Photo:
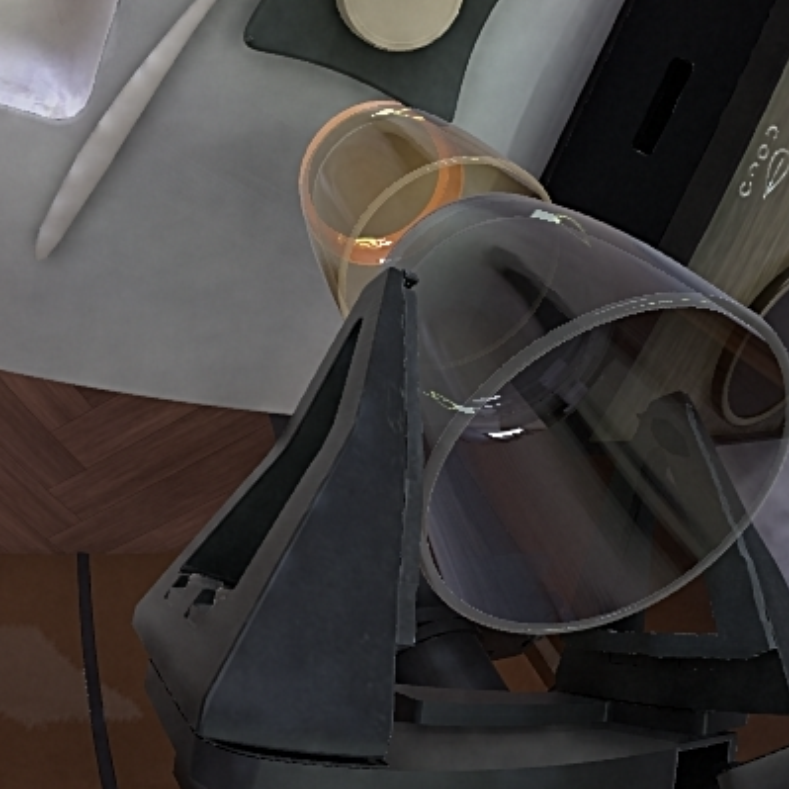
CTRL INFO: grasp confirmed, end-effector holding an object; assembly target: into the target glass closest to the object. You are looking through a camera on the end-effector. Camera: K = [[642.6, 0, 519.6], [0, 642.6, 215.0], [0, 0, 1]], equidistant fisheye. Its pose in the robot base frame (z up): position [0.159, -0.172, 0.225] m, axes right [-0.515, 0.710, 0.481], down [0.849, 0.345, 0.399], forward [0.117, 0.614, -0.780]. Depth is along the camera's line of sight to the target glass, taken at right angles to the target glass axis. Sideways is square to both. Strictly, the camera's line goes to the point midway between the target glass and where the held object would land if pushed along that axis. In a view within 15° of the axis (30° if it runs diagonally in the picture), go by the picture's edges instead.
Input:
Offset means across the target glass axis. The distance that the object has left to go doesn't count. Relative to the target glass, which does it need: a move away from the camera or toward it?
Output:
away
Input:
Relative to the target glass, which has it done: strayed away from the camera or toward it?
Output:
toward
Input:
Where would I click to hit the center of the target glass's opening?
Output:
(456, 272)
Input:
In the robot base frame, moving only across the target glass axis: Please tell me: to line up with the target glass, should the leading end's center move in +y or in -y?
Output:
+y
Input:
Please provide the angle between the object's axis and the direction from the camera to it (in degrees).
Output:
29°
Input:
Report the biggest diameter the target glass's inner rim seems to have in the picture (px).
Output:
228 px
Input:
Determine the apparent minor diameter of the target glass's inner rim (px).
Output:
181 px
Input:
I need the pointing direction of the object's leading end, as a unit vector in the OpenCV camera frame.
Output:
[-0.34, -0.27, 0.90]
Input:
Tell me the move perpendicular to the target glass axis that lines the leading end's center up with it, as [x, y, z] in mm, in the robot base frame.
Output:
[1.5, 3.0, 0.0]
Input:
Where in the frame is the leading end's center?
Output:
(486, 306)
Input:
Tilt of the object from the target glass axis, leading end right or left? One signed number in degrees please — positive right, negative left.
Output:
2
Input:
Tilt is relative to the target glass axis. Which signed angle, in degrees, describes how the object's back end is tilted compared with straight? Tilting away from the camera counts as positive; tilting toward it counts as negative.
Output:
-13°
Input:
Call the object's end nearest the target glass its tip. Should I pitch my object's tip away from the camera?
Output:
No.
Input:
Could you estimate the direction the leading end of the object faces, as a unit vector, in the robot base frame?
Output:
[0.05, 0.22, -0.97]
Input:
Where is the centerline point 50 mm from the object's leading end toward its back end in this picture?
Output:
(561, 405)
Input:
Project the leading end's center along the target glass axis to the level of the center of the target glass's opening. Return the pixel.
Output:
(451, 265)
